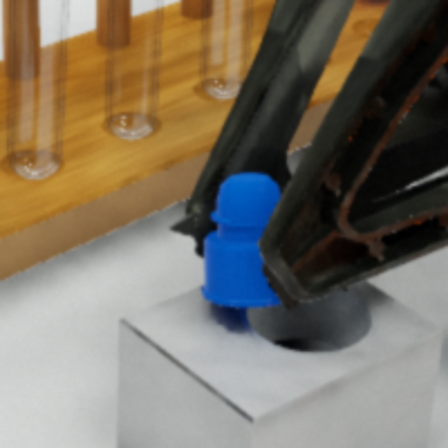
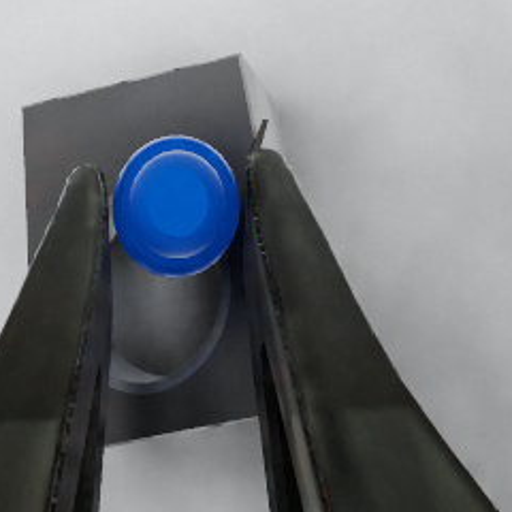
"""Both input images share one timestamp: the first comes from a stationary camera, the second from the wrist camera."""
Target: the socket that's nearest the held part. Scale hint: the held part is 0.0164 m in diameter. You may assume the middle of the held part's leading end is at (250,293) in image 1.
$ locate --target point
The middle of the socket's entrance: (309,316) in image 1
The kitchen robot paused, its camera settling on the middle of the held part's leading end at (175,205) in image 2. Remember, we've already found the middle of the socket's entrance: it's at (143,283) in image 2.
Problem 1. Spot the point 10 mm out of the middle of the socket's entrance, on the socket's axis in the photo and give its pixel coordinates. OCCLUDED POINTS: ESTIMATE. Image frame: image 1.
(313,266)

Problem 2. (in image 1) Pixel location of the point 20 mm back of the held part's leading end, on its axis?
(249,177)

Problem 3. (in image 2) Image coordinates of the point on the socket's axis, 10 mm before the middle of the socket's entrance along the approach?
(118,280)

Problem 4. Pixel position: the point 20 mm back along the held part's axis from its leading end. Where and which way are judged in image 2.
(178,202)

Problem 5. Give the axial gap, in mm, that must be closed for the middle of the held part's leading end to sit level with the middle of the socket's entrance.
4 mm

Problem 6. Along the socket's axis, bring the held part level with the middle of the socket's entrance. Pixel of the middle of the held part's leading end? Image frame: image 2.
(183,208)

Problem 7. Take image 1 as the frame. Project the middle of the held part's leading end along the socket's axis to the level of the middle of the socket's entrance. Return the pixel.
(249,313)

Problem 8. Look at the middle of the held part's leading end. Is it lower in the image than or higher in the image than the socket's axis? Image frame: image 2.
higher

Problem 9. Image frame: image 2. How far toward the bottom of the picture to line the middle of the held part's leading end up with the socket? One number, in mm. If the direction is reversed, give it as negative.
10

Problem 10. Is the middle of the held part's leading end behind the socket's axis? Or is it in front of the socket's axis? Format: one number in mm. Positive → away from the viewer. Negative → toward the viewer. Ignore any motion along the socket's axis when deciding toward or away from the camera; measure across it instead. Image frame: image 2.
-3

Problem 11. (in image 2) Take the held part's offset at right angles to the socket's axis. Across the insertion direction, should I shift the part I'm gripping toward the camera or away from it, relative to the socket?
I should shift it away from the camera.

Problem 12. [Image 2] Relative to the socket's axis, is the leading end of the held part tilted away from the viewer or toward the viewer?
away

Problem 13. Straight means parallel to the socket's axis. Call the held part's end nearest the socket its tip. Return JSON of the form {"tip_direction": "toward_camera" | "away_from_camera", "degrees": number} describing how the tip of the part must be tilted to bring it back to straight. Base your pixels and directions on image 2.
{"tip_direction": "toward_camera", "degrees": 17}
